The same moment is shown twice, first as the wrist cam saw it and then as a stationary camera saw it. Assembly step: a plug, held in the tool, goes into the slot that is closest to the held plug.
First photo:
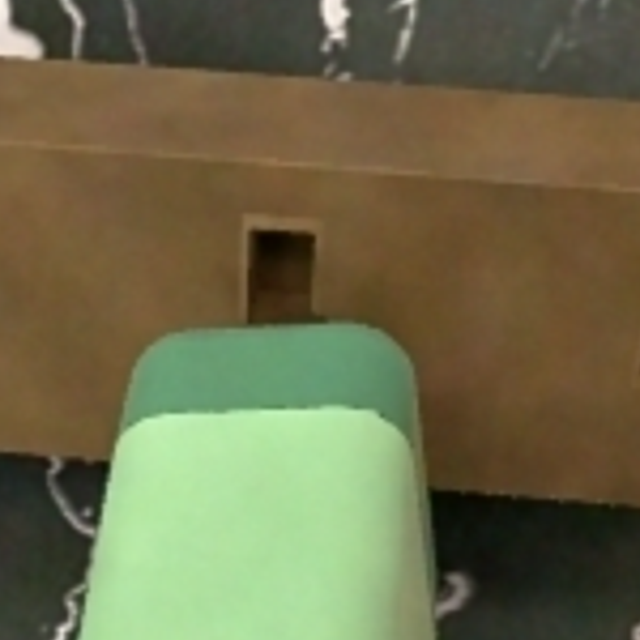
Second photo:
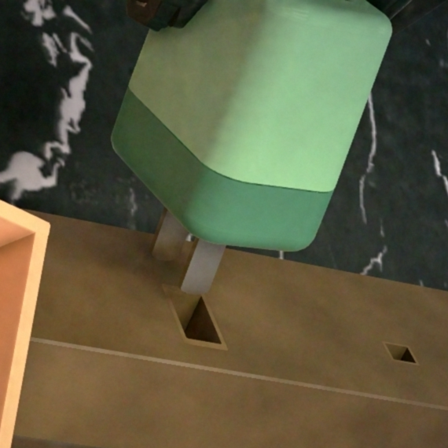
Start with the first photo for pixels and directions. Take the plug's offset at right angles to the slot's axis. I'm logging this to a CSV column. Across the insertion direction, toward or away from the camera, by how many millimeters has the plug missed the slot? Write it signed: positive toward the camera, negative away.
-6
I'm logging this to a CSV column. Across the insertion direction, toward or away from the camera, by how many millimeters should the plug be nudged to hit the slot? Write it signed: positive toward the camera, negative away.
6
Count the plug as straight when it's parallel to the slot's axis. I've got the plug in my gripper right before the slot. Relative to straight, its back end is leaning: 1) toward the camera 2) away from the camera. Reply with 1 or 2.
2
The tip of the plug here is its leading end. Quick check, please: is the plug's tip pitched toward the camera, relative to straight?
Yes
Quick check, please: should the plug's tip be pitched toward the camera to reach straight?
No
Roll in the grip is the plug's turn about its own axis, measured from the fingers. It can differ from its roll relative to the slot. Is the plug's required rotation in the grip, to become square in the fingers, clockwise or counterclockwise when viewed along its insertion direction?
Clockwise
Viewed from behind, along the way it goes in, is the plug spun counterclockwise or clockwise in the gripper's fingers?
counterclockwise
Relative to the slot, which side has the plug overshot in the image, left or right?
Right
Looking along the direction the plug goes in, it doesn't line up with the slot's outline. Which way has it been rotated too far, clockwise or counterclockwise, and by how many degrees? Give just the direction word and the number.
counterclockwise 10
